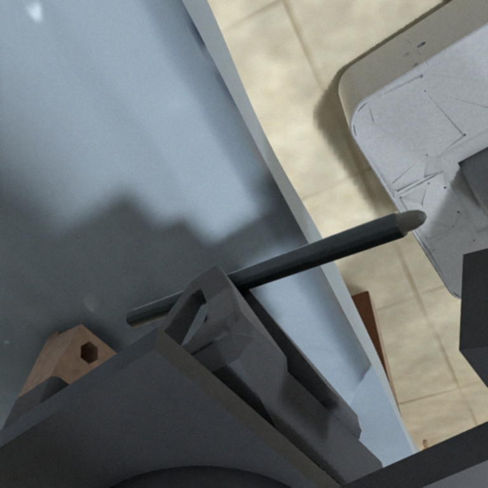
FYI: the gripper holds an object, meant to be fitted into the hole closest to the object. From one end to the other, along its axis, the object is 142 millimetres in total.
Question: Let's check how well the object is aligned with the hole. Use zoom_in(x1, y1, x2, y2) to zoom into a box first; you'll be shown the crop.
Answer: zoom_in(30, 250, 180, 400)
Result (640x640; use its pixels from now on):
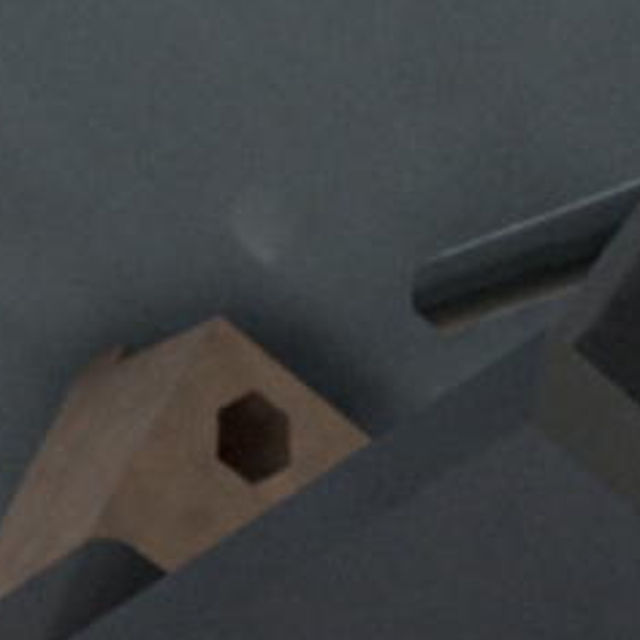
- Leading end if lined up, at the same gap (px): [441, 361]
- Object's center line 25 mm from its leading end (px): [588, 242]
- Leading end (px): [439, 294]
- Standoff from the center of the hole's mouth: 34 mm
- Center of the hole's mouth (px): [254, 437]

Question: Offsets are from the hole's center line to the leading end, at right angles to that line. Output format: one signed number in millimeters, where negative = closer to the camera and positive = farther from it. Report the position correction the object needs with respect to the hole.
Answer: -3

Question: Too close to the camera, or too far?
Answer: Too far.

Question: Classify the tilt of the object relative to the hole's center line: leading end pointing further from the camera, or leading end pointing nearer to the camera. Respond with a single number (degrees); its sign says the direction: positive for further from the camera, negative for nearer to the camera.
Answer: 4

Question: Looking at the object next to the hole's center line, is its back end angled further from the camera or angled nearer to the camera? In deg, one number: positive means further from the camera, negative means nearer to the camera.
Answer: -4
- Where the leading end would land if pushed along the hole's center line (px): [254, 375]

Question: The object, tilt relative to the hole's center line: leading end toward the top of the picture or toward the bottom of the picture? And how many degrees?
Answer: Up, 3 degrees

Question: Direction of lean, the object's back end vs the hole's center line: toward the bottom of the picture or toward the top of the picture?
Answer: Down
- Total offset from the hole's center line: 7 mm
